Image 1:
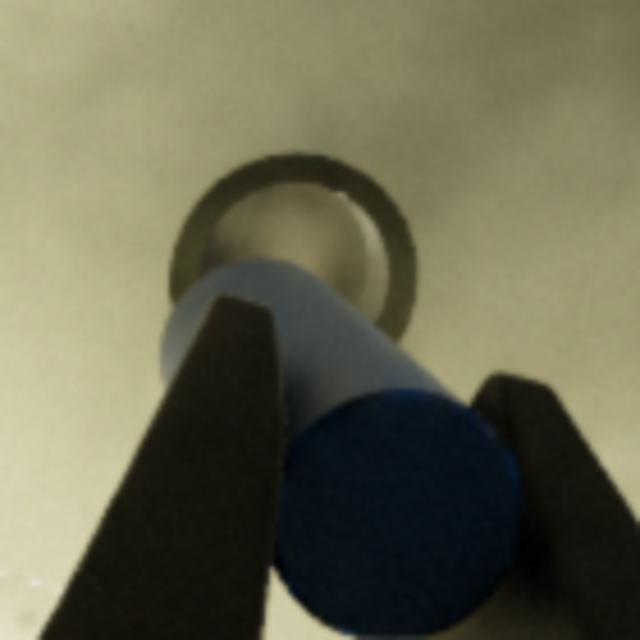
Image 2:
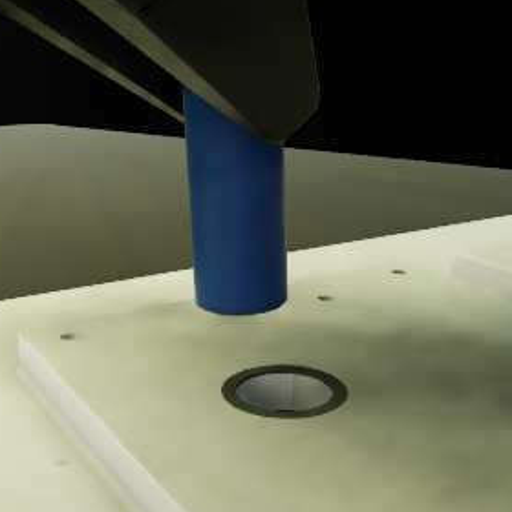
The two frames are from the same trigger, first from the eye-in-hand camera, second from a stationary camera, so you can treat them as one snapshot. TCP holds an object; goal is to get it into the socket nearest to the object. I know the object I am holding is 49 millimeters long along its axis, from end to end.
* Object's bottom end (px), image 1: (256,355)
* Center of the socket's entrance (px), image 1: (294,279)
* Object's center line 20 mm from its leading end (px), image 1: (305,411)
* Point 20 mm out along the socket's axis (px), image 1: (347,315)
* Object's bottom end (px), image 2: (241,300)
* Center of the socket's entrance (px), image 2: (284,389)
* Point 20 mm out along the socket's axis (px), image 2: (284,282)
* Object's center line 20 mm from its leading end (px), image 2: (236,188)
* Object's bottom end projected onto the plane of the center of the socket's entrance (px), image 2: (241,386)
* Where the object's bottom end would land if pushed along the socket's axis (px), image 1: (220,323)

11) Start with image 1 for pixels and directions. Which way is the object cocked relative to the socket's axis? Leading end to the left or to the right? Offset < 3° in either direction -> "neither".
neither

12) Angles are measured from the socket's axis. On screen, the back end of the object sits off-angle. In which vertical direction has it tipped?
Down

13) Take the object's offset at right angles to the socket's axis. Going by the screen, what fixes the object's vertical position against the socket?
Bring it higher

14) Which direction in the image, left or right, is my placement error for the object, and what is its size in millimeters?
Left, 7 mm

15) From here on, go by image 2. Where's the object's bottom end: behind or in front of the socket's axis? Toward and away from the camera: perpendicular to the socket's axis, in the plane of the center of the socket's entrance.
Behind

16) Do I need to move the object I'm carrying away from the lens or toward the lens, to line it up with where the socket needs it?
I need to move it toward the lens.
